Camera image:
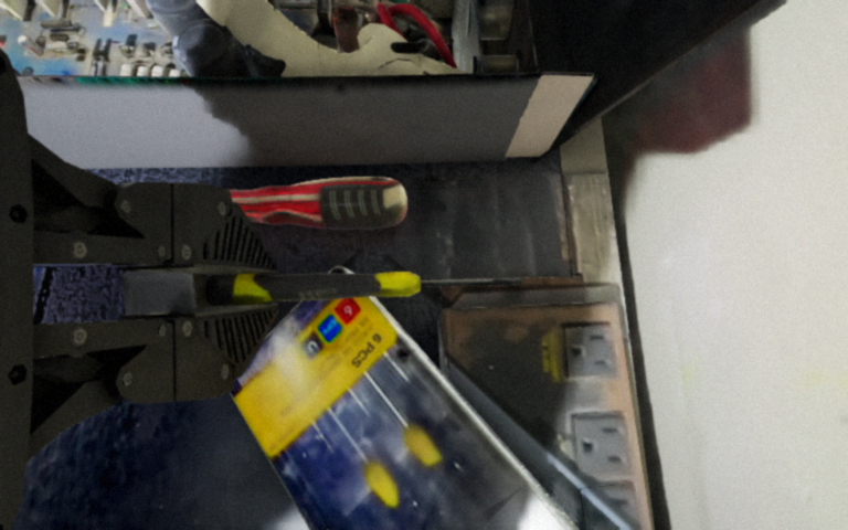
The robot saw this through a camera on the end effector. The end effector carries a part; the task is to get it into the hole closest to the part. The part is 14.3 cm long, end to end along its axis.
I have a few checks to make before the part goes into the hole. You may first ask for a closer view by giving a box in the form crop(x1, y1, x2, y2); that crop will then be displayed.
crop(190, 210, 340, 360)
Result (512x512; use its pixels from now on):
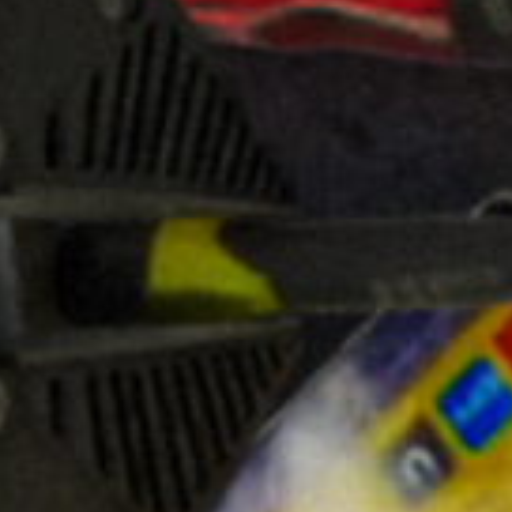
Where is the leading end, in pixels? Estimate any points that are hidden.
[74, 274]
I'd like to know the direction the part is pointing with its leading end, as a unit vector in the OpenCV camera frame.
[-1.00, 0.03, -0.05]
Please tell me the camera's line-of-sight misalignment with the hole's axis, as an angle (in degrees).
67.1 deg
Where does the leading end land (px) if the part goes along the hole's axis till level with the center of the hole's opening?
[69, 274]
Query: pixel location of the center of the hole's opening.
[78, 273]
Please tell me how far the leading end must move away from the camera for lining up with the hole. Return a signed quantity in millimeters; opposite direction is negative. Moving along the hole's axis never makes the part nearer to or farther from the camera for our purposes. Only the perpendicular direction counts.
2.7
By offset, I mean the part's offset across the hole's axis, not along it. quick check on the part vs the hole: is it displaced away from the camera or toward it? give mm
toward the camera, 2.7 mm
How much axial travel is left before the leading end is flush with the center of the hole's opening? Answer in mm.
0.6 mm
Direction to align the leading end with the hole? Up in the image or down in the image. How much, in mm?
Up, 0.2 mm
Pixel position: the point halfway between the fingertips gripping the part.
[199, 271]
